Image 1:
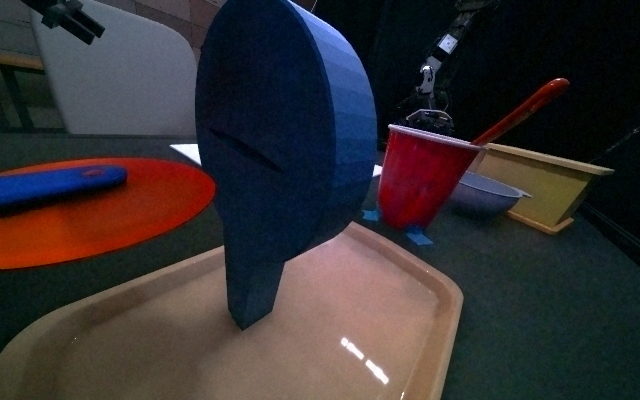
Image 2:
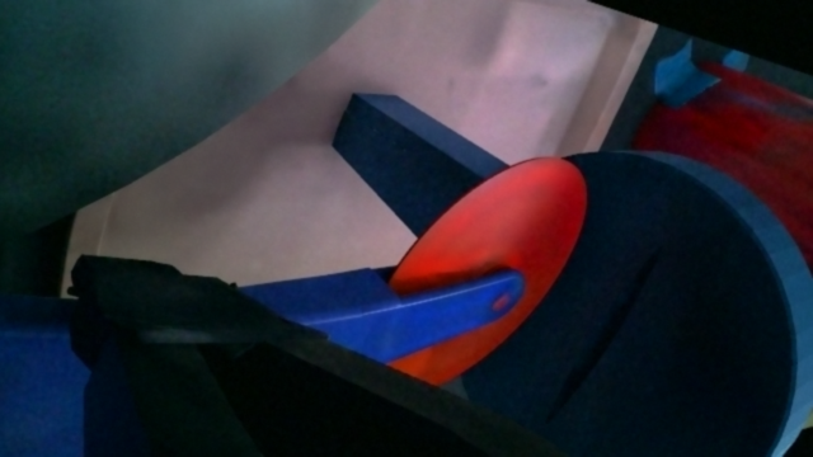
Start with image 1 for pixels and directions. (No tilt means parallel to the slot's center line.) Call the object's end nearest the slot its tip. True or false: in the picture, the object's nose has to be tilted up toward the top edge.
False
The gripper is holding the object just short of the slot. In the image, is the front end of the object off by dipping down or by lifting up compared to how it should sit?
up
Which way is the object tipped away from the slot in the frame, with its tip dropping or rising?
rising
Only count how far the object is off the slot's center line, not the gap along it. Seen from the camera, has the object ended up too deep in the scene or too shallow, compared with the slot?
Too deep
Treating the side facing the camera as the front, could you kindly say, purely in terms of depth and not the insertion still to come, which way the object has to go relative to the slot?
Toward the front
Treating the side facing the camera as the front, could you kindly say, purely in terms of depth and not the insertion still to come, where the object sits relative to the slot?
Behind it
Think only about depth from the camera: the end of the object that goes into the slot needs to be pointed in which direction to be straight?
Away from the camera
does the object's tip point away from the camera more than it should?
no
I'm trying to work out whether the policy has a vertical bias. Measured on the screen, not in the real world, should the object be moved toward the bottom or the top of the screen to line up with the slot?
Top
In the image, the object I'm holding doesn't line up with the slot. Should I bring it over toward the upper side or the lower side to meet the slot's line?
upper
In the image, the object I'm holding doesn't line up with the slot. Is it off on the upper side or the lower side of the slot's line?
lower
